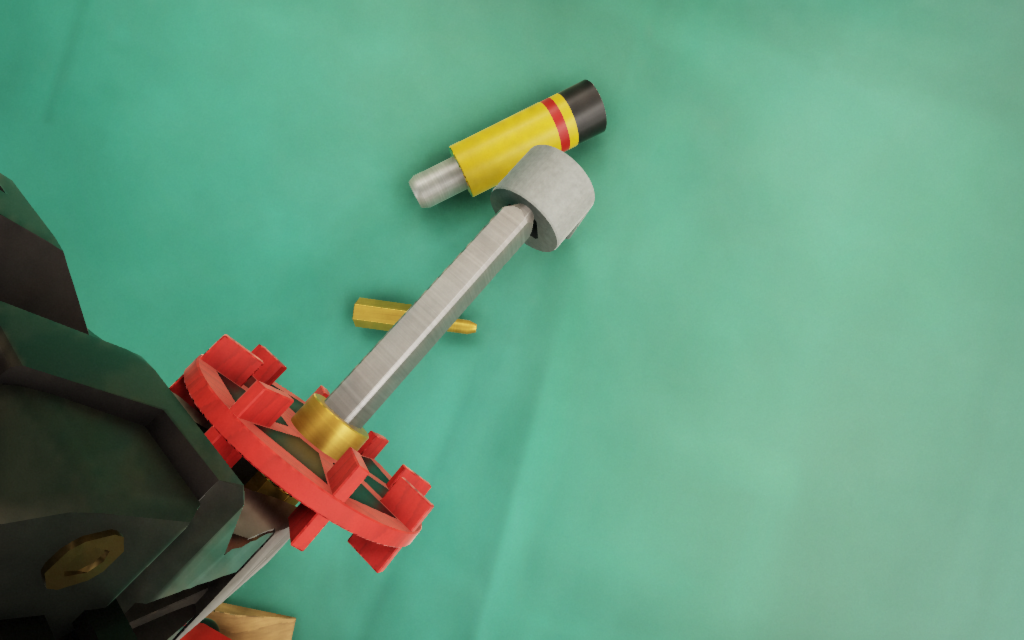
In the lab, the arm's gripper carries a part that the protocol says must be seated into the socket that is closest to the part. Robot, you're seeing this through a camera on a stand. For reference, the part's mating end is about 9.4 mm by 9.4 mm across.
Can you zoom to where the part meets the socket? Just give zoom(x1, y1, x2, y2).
zoom(420, 130, 590, 300)
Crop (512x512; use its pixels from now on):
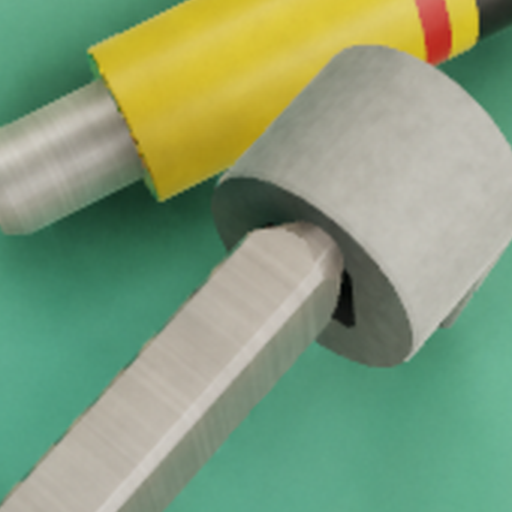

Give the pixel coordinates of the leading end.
(319, 244)

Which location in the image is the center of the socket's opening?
(310, 276)

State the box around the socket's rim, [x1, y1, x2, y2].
[262, 217, 355, 332]

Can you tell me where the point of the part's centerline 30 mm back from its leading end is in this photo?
(122, 463)

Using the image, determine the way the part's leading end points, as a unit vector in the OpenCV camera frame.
[0.62, -0.74, 0.24]

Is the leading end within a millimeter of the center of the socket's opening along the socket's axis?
Yes

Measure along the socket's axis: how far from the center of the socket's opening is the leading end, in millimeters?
0.5 mm

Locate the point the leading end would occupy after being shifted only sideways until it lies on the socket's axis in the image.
(307, 279)

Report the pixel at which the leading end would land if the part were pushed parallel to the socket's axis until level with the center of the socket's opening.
(322, 241)

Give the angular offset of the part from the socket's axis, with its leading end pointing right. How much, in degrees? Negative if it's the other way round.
0

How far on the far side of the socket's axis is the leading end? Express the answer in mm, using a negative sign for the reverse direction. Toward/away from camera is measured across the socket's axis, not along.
-8.1

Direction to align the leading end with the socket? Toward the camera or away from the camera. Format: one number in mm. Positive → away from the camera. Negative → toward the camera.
8.1

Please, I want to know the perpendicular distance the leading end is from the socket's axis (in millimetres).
8.2 mm
